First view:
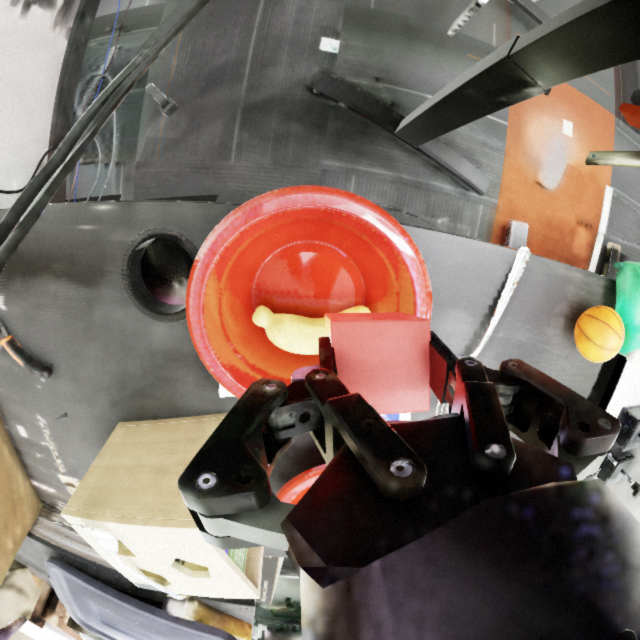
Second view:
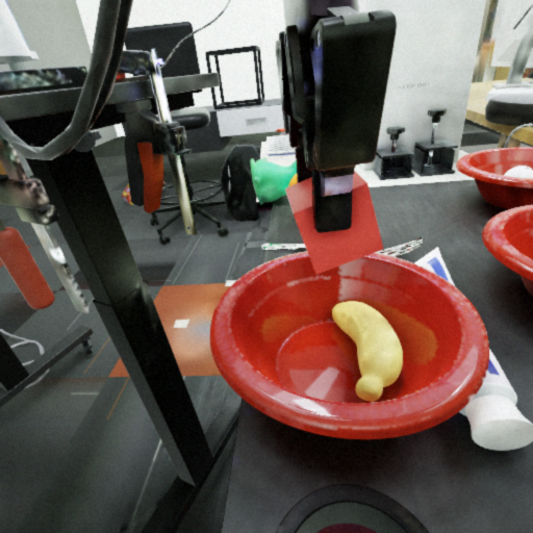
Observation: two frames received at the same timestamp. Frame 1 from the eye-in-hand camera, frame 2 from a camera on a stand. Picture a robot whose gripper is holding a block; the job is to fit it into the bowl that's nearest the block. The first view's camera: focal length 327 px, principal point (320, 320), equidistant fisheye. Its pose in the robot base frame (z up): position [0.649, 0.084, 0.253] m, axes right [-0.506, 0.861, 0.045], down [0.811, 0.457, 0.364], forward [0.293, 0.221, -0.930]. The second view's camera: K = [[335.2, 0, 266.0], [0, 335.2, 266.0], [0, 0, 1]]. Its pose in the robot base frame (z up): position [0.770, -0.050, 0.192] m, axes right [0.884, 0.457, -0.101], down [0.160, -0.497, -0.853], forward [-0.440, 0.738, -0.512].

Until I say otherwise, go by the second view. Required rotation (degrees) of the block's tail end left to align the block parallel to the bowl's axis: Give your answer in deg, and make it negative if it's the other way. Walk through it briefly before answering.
Leading end at (340, 245)
10 mm back along its center line: (337, 233)
If it were straight, that would be at (341, 233)
The difference has a component of 3.6 px left
At about 1.45 px/mm, that's 3.6 / 1.45 = 2.5 mm
Its tail end leans asin(2.5 / 10) = 14° that way, so its leading end points right
So: -14

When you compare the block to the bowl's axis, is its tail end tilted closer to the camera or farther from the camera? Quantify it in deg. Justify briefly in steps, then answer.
Leading end at (340, 245)
10 mm back along its center line: (337, 233)
If it were straight, that would be at (341, 233)
The difference has a component of 0.5 px closer to the camera
At about 0.62 px/mm, that's 0.5 / 0.62 = 0.8 mm
Its tail end leans asin(0.8 / 10) = 5° that way, so its leading end points farther from the camera
So: 5 deg closer

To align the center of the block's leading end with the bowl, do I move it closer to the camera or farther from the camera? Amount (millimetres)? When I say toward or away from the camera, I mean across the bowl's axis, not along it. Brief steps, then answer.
The second view: leading end at (340, 245), bowl at (339, 308)
The first view: leading end at (365, 350), bowl at (309, 320)
Let g be the gap along the axis, d the offset away from the second view's camera, and s the offset to the right in the second view
s ≈ 0.1 mm
In the second view it looks 45.0 mm out along the axis: 0.78 g + 0.62 d = 45.0
In the first view it looks 33.6 mm across the axis (right is positive): 0.96 d - 0.27 s = 33.6
Solving: g = 29.8 mm, d = 35.0 mm
So: 35.0 mm closer
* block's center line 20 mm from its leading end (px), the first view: (371, 357)
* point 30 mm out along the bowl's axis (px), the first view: (310, 339)
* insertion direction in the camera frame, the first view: [-0.05, -0.36, 0.93]
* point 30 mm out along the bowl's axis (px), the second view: (340, 270)
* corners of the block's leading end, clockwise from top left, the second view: (304, 240), (362, 220), (385, 251), (316, 274)
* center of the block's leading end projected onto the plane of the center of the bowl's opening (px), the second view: (340, 279)
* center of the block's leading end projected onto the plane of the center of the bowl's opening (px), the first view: (358, 331)

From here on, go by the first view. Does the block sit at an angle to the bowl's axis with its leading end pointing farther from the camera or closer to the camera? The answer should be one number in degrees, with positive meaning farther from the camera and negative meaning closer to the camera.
+15
